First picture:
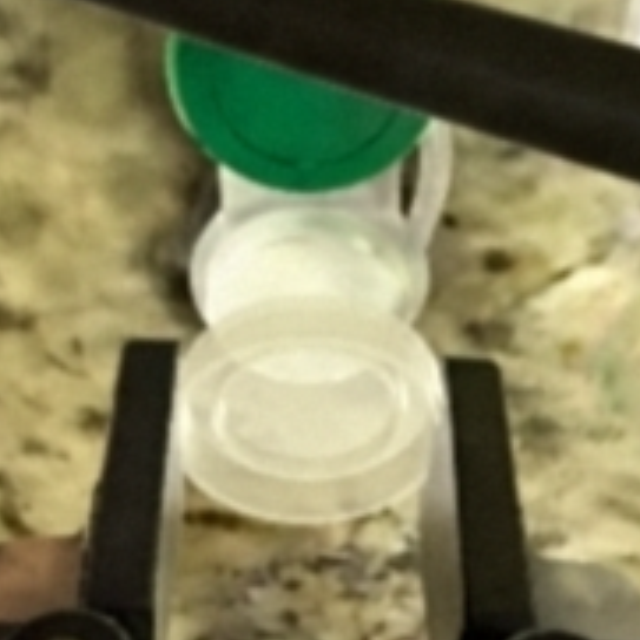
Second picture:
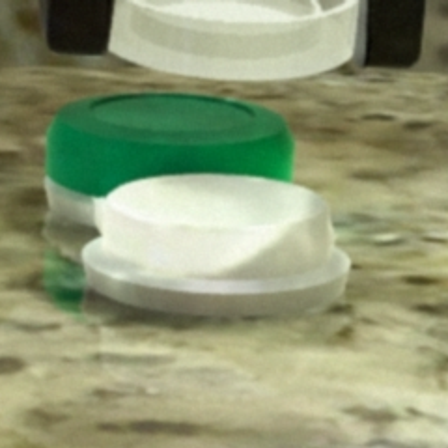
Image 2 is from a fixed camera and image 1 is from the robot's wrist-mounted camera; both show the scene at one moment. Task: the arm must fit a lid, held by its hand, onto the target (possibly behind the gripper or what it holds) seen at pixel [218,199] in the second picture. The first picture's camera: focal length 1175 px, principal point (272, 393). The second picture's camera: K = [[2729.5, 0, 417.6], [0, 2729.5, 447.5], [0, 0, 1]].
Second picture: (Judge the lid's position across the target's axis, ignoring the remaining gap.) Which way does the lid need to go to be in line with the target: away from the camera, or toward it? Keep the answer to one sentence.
It needs to go toward the camera.
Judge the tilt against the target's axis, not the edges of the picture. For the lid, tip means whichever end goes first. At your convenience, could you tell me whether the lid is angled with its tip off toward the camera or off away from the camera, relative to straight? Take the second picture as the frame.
Away
